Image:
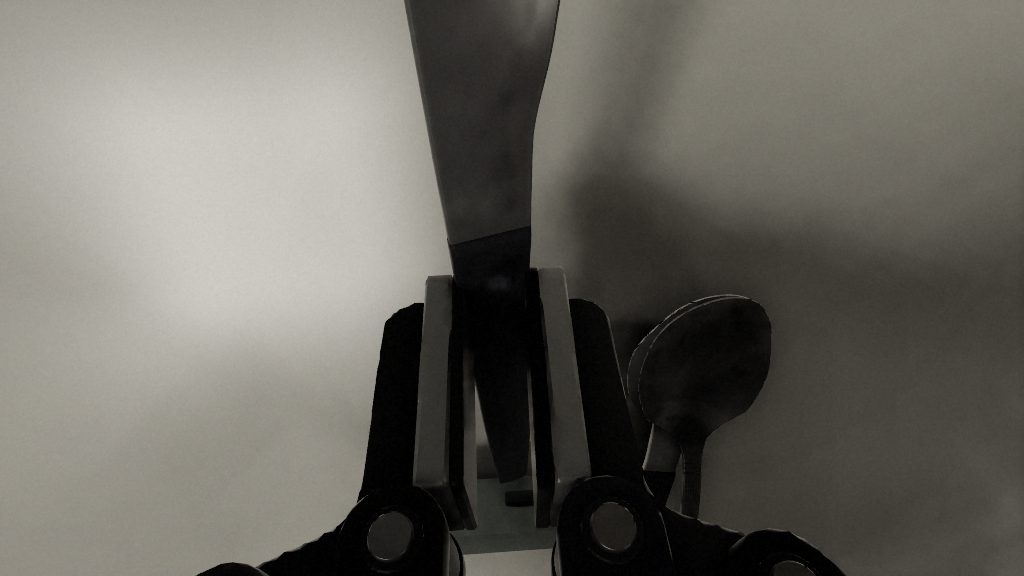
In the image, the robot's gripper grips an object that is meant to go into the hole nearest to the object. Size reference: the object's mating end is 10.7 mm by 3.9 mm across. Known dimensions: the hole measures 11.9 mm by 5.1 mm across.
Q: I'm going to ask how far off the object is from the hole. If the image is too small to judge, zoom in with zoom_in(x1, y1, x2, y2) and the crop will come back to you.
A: zoom_in(440, 410, 550, 520)
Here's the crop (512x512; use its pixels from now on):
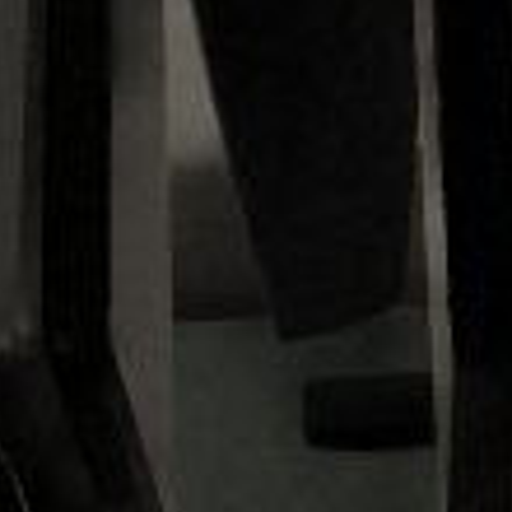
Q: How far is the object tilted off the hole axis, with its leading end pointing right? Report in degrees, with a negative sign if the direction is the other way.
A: 0
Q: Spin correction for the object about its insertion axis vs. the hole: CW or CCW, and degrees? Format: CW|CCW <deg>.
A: CW 14
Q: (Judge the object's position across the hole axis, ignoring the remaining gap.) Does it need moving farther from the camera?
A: No.
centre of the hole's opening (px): (386, 411)
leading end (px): (337, 309)
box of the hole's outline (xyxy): [301, 370, 472, 451]
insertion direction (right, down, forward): [0.03, 0.64, 0.77]
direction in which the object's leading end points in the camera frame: [0.03, 0.64, 0.76]
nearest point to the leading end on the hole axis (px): (386, 407)
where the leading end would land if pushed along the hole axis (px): (337, 313)
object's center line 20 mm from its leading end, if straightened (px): (329, 208)
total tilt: 0°
